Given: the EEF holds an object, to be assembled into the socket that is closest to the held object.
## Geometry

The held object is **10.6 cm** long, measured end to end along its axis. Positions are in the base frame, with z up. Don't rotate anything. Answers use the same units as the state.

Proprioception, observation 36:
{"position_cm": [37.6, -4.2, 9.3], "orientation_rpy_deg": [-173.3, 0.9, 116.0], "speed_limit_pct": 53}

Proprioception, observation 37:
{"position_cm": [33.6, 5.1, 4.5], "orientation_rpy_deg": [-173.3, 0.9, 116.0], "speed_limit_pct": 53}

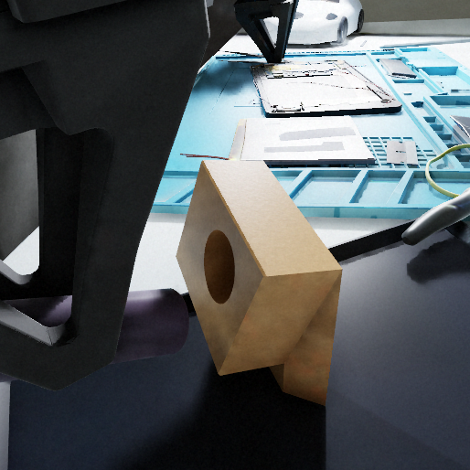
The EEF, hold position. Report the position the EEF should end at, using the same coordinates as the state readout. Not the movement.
[33.6, 5.1, 4.5]
